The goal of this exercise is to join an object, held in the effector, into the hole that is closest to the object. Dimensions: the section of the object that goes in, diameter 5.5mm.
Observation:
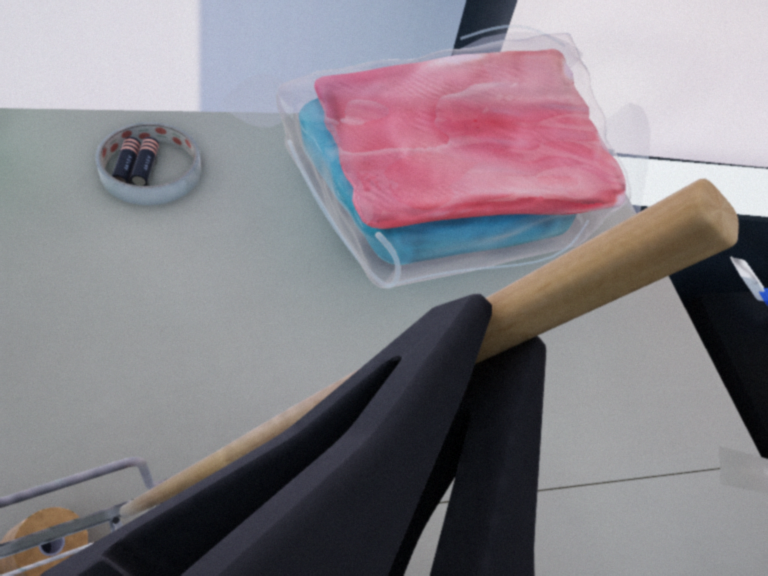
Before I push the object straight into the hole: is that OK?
Not yet. Tilt the object's rear end 3° right, pivoting on its leading end. Then slide it straight in.
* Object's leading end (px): (125, 511)
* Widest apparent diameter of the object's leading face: 14 px
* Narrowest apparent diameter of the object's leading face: 13 px
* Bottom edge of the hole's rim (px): (49, 553)
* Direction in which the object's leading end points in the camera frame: [-0.57, 0.39, 0.72]
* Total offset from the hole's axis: 2 mm
